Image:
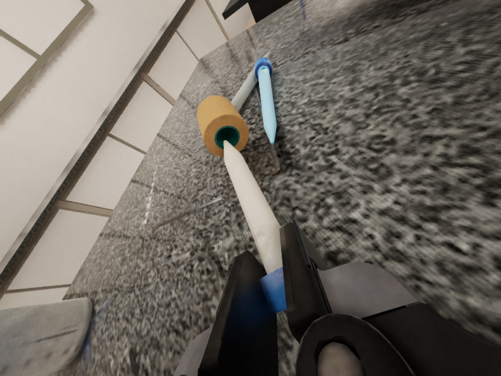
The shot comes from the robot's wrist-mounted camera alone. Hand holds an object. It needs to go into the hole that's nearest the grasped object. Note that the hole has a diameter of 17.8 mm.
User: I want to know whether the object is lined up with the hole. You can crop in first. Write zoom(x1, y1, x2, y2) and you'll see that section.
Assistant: zoom(150, 90, 250, 190)
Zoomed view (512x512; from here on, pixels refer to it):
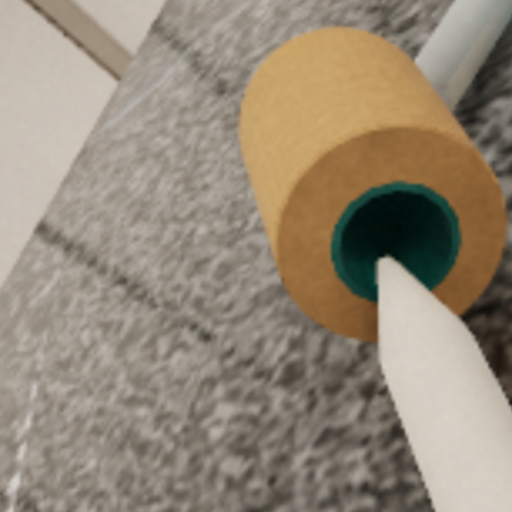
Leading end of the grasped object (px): (386, 265)
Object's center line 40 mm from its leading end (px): (469, 446)
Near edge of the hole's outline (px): (374, 196)
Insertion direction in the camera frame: [-0.36, -0.73, 0.58]
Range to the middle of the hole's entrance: 12.4 cm
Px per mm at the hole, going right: 6.4
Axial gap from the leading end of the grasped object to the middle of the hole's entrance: 2.9 mm
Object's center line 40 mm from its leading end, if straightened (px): (470, 443)
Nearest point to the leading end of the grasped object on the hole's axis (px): (402, 256)
